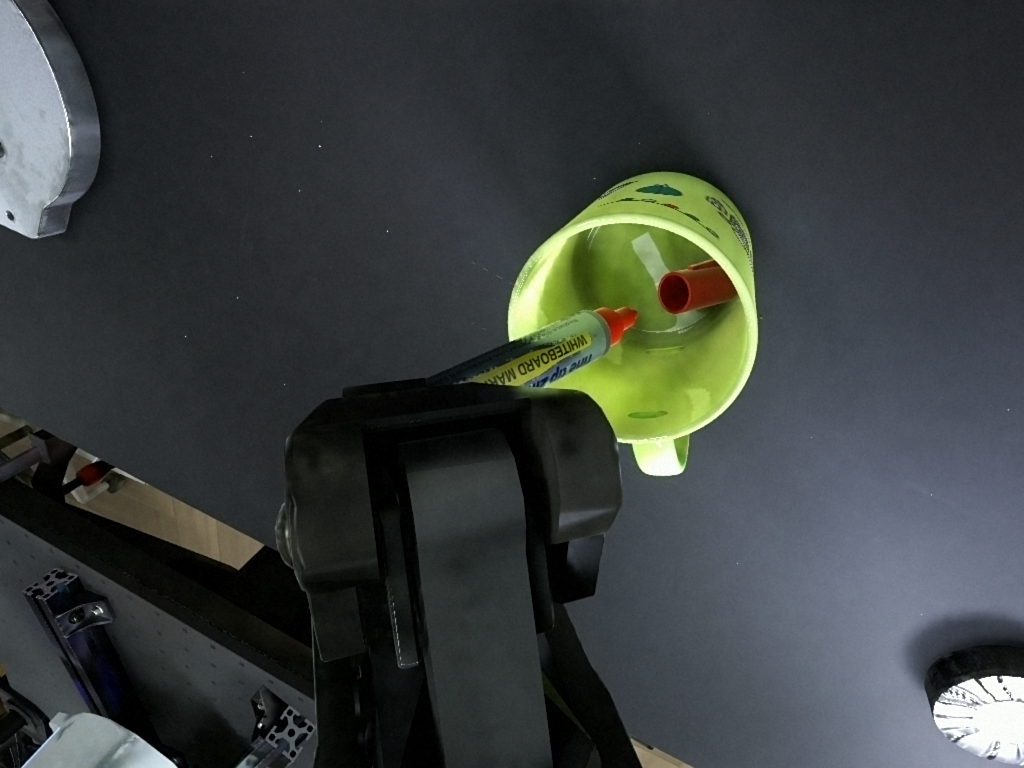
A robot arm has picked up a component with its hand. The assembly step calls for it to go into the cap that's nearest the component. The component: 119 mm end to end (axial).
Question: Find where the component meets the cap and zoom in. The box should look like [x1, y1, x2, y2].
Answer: [550, 220, 740, 410]
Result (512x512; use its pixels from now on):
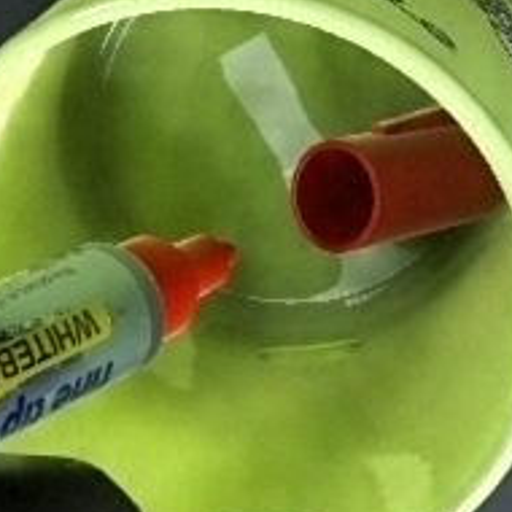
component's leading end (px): (233, 248)
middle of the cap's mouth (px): (333, 197)
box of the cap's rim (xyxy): [296, 148, 373, 245]
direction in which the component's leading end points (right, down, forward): [0.72, -0.36, 0.59]
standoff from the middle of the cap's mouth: 31 mm
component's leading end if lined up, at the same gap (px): (192, 226)
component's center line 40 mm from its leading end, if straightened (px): (12, 296)
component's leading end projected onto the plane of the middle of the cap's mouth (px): (376, 216)
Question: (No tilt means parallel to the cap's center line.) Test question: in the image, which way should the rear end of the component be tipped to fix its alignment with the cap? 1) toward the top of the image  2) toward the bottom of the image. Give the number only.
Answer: 1
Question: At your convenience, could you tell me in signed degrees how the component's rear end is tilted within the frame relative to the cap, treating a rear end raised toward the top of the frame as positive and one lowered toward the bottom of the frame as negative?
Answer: -9°
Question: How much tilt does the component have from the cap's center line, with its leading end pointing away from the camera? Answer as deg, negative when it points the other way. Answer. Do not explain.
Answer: 6
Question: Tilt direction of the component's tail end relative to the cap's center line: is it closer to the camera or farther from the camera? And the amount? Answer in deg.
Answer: closer, 6°
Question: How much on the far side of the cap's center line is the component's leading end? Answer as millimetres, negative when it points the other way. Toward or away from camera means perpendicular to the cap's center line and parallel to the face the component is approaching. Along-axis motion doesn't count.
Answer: -7
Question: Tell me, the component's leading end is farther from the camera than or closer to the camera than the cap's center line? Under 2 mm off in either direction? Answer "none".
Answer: closer
